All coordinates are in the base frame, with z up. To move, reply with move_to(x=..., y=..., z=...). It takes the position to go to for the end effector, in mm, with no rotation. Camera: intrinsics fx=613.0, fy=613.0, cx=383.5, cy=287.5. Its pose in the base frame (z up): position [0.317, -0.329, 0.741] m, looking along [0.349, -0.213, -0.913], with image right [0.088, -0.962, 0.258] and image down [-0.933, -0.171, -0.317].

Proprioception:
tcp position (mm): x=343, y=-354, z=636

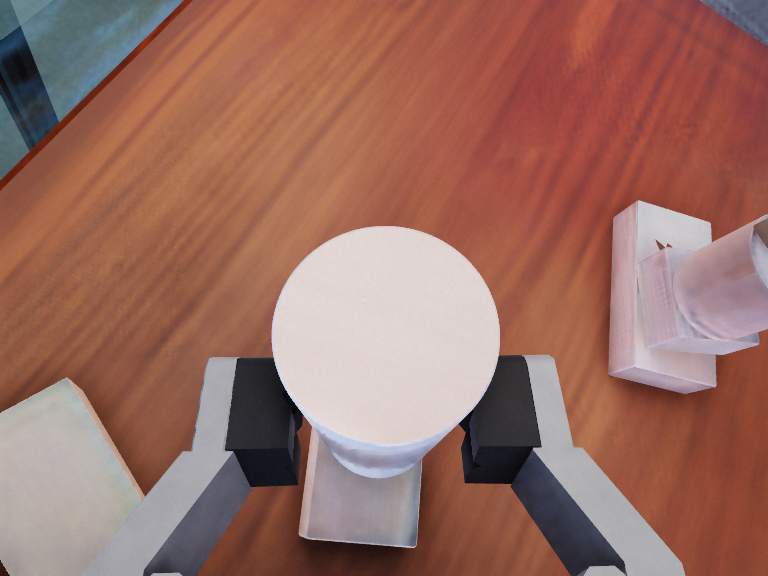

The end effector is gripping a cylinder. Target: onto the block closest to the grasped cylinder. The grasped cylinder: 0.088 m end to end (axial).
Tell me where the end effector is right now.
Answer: x=343, y=-354, z=636
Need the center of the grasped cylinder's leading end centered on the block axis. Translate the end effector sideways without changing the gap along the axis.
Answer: move_to(x=342, y=-354, z=636)
